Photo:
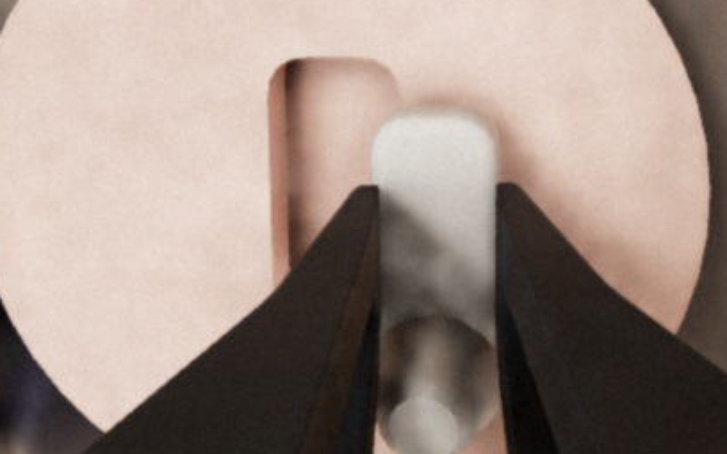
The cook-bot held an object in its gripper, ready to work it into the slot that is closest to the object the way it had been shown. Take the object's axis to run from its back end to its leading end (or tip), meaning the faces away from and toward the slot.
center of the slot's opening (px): (339, 214)
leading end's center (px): (441, 258)
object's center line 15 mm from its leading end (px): (426, 311)
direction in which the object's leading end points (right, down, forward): [0.11, -0.18, 0.98]
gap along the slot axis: 5.8 mm
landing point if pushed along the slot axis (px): (443, 239)
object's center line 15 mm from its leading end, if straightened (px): (437, 317)
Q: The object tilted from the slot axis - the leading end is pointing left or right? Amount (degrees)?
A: right, 6°
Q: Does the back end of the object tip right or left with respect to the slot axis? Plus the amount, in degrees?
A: left, 6°
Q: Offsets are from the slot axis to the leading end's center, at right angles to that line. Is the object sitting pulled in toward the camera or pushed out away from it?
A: Pushed out away from the camera, 0.6 mm.
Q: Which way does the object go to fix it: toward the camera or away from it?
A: Toward the camera, 0.6 mm.
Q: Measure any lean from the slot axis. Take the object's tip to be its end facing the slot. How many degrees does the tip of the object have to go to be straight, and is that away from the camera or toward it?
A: 2°, toward the camera
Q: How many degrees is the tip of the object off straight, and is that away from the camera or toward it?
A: 2°, away from the camera
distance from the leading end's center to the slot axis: 16.0 mm
